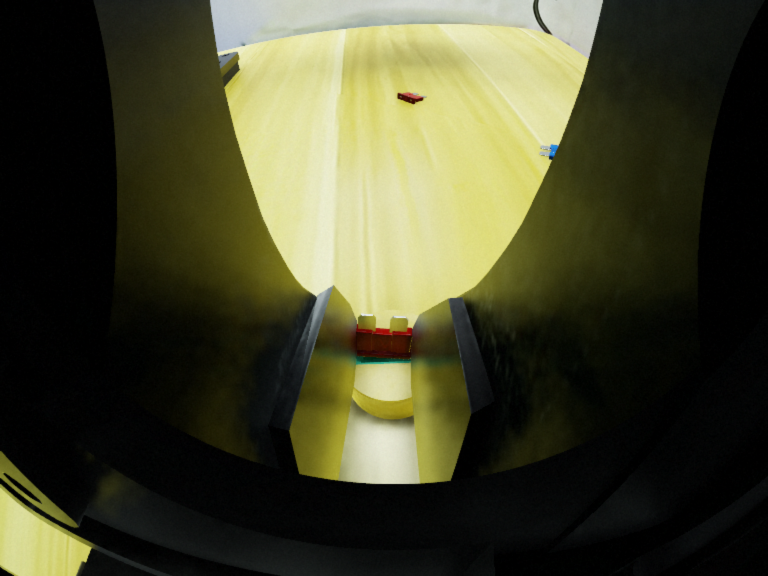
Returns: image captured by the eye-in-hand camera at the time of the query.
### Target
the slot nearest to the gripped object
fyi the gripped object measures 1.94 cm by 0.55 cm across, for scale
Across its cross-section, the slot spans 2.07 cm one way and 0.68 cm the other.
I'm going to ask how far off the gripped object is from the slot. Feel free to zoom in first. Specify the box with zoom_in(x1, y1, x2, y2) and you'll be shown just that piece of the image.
zoom_in(280, 270, 430, 420)
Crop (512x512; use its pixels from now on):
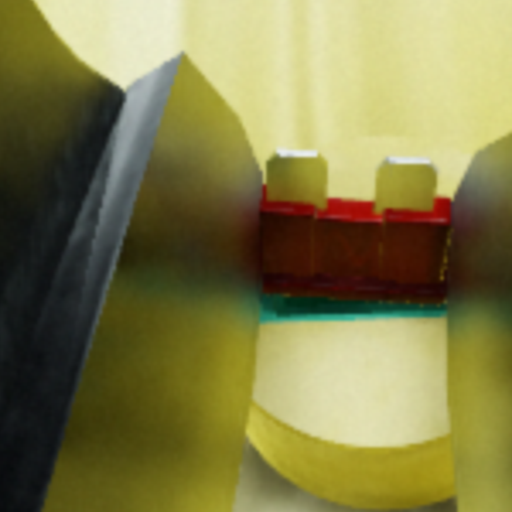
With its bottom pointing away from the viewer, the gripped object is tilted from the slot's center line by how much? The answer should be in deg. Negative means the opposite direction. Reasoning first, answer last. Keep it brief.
Bottom at [345, 276]
10 mm back along its center line: [349, 218]
If it were straight, that would be at [338, 223]
The difference has a component of 4.2 px away from the viewer
At about 9.72 px/mm, that's 4.2 / 9.72 = 0.4 mm
Its back end leans asin(0.4 / 10) = 2° that way, so its bottom points toward the viewer
Answer: -2
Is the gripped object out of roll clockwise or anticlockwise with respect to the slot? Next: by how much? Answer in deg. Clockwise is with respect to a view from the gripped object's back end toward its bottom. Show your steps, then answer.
Across its bottom, its midline runs from [244, 268] to [446, 282]
Matched to the slot, that would run from [243, 274] to [446, 276]
So it's rolled about 4° clockwise
Answer: 4° clockwise
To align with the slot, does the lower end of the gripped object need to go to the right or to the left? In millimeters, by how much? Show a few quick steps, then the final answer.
Bottom at [345, 276], slot at [380, 281]
Gap along the axis ≈ 1.9 mm
Pushed straight in, it lands at [346, 285]
Its miss has a component of 33.6 px to the left
Scale that way ≈ 10.36 px/mm
Offset = 33.6 / 10.36 = 3.2 mm
Answer: 3.2 mm right
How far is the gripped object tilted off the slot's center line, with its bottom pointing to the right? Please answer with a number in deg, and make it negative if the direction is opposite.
-6
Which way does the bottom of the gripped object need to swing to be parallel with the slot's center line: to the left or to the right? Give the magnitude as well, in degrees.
6° right
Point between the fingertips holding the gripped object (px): [351, 158]
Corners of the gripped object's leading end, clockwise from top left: [247, 244], [447, 258], [446, 307], [241, 293]
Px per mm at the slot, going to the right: 10.4
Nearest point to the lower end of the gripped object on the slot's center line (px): [379, 272]
